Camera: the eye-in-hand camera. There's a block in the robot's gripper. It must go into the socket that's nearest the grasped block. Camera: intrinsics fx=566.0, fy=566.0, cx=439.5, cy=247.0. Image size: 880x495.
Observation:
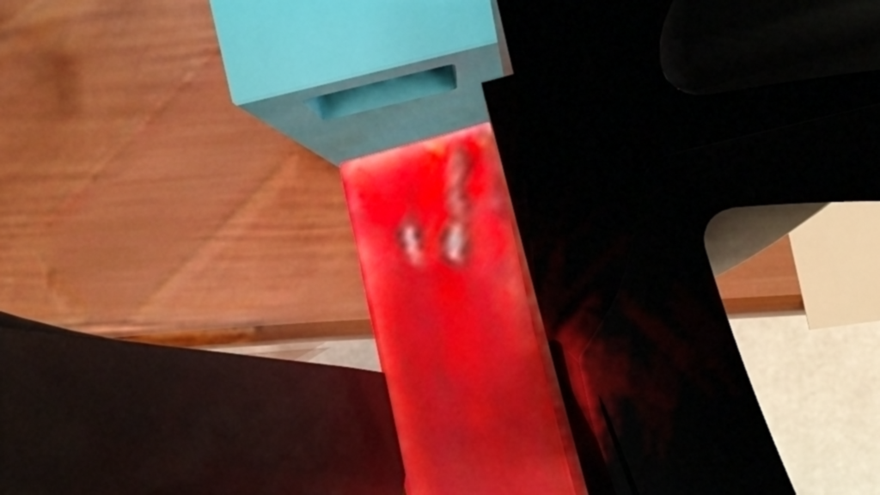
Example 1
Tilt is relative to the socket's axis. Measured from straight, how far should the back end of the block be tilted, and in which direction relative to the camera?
4°, away from the camera

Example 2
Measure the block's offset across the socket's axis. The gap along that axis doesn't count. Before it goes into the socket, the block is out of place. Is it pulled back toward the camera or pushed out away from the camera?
Pulled back

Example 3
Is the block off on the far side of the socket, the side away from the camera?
No

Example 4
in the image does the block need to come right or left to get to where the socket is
left

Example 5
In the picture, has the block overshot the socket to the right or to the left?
It has overshot to the right.

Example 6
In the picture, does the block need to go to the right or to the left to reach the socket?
It needs to go to the left.
